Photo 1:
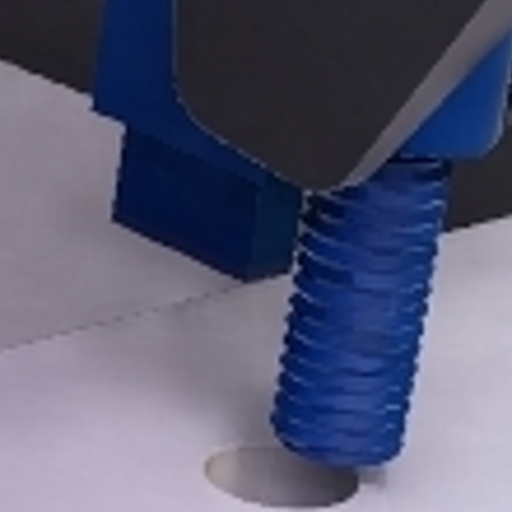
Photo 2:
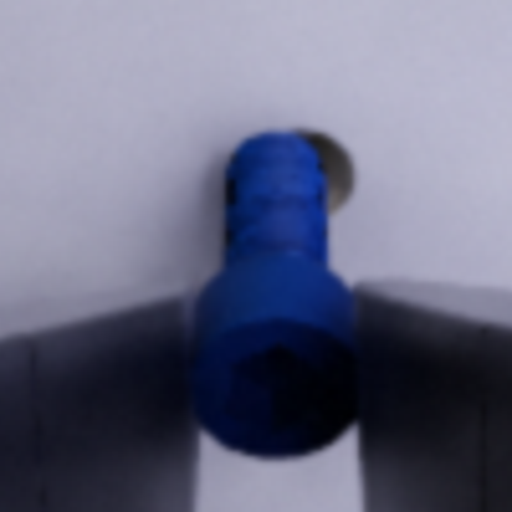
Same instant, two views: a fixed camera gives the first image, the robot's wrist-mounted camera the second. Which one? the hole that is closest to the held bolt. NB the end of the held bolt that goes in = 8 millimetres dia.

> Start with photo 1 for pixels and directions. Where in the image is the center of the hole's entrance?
(282, 473)

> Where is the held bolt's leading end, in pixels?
(336, 437)

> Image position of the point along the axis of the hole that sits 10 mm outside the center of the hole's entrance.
(307, 323)

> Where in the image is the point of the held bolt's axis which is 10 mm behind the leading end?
(362, 286)

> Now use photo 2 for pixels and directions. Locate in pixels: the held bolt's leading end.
(275, 173)

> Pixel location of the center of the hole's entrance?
(299, 177)

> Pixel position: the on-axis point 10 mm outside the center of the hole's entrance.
(299, 245)

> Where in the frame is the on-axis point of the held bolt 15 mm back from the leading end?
(275, 279)

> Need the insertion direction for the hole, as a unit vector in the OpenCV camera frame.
[0.03, -0.47, 0.88]

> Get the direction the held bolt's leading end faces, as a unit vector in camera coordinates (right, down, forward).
[0.02, -0.47, 0.88]

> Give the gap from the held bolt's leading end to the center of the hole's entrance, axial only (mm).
2.6 mm

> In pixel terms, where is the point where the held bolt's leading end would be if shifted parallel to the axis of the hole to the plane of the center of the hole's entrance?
(275, 156)

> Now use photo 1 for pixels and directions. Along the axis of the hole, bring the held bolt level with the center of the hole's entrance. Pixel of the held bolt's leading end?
(329, 475)

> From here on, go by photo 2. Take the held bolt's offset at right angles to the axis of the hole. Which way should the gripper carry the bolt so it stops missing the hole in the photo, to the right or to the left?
It should carry it to the right.

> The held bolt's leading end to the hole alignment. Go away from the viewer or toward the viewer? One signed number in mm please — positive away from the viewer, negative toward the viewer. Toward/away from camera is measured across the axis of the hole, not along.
2.1

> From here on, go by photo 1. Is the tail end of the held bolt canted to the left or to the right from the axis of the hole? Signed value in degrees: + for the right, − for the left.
0
